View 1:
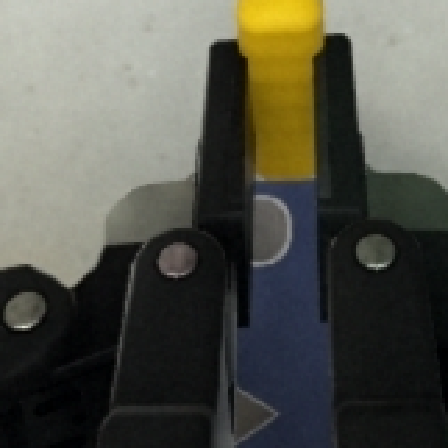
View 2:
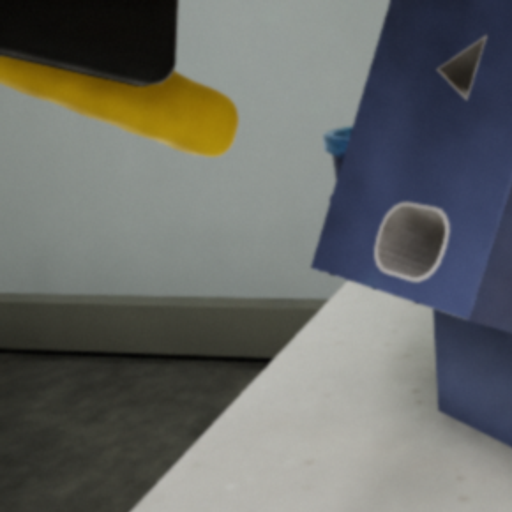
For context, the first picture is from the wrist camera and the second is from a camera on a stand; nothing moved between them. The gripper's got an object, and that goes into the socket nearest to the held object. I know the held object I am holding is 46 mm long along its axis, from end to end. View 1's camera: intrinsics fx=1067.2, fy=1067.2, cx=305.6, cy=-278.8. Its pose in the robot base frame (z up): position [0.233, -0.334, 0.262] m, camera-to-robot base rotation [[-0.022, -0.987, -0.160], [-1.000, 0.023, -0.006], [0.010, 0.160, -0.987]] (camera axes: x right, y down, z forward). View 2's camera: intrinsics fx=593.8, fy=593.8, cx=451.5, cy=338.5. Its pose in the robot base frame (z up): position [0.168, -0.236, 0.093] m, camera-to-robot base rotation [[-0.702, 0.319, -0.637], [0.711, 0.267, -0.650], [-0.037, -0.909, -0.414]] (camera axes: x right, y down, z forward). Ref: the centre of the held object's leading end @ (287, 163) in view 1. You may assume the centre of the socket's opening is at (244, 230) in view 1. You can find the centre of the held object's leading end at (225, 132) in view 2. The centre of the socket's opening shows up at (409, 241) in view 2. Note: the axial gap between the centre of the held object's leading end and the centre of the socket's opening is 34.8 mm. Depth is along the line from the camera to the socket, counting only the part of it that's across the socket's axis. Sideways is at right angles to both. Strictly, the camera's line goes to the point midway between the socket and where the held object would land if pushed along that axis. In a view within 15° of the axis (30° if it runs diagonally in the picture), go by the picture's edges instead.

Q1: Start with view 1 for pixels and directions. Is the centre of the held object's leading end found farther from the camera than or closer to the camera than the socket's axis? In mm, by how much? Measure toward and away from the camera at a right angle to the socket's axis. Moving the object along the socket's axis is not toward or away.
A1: closer, 7 mm
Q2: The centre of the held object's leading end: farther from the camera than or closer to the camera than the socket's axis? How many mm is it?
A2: closer, 7 mm
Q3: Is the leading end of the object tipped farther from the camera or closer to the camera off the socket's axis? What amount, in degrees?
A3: closer, 2°
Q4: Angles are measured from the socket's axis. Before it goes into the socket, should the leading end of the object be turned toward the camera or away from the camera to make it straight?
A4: away
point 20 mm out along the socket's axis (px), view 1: (239, 178)
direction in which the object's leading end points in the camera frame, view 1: [0.02, 0.81, 0.58]
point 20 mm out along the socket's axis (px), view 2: (326, 207)
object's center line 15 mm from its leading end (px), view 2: (123, 90)
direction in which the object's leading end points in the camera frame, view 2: [0.64, 0.12, 0.76]
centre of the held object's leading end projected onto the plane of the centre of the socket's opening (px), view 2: (386, 205)
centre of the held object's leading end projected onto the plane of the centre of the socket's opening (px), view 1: (292, 257)
